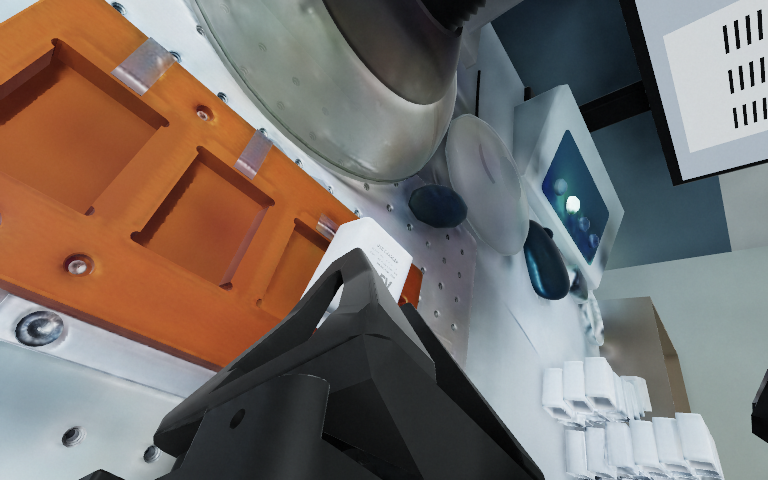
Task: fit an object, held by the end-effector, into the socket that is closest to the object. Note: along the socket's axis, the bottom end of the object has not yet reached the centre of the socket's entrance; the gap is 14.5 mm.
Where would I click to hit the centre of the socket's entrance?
[309, 278]
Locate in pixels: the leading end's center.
[342, 285]
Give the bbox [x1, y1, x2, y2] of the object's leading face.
[292, 224, 382, 347]
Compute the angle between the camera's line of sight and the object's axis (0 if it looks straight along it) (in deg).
37.6
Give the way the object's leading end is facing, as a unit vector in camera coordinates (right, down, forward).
[-0.69, 0.16, 0.70]
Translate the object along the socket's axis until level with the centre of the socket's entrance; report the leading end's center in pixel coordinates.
[322, 289]
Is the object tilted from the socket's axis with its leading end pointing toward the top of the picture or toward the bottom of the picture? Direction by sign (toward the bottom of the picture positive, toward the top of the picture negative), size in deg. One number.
-3.4
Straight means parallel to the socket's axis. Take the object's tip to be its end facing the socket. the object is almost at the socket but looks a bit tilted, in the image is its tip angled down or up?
its tip is angled up.
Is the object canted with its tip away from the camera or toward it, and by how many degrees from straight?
Tip away from the camera, 5.6°
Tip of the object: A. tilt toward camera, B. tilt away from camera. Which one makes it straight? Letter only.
A
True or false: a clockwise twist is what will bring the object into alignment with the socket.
False
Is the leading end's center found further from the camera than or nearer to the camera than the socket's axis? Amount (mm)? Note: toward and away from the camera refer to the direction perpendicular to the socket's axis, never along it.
6.6 mm further
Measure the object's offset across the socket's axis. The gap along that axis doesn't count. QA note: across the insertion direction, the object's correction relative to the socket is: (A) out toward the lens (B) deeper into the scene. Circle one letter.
A
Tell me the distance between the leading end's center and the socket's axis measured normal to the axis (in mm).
9.3
